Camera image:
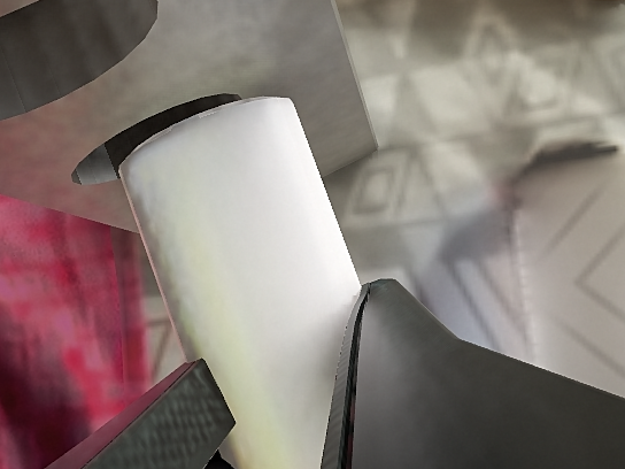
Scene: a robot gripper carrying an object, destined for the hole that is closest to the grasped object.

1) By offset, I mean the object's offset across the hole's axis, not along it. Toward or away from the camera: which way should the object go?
Away from the camera
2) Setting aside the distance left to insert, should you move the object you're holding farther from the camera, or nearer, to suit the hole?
Farther
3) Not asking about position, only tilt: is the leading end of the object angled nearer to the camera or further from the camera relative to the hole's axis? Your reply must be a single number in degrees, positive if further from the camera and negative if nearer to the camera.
-5
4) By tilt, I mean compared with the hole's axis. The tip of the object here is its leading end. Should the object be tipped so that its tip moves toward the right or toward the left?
Its tip should move toward the left.
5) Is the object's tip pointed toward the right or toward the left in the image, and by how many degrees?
Toward the right, 3°
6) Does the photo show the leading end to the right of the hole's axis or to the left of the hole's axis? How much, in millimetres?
right, 6 mm
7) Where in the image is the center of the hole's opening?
(157, 141)
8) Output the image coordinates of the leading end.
(201, 129)
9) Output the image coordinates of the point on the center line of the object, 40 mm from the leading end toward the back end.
(304, 415)
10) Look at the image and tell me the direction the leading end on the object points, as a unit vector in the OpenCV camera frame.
[-0.34, -0.94, 0.07]
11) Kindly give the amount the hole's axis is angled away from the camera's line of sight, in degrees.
65°
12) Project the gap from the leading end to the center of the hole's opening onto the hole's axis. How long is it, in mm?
2 mm
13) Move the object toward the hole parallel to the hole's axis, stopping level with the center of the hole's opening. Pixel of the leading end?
(194, 112)
